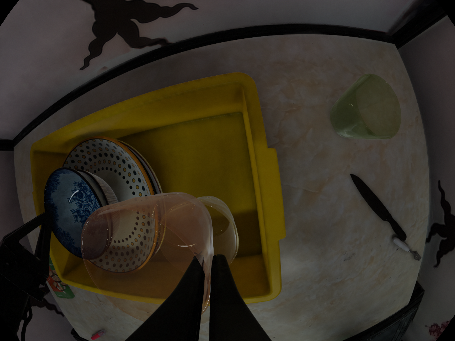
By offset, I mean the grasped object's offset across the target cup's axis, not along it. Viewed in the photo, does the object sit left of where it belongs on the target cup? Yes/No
Yes
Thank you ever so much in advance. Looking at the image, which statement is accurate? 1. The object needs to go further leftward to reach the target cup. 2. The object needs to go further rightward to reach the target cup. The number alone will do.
2
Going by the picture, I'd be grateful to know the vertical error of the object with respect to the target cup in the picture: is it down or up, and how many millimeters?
Up, 20 mm
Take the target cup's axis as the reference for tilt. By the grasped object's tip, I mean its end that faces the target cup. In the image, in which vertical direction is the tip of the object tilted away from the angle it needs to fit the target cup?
Up
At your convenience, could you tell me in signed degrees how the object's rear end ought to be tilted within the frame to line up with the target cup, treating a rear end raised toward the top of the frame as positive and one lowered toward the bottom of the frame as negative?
+3°
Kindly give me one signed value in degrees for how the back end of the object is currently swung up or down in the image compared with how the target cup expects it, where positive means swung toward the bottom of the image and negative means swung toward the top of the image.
+3°
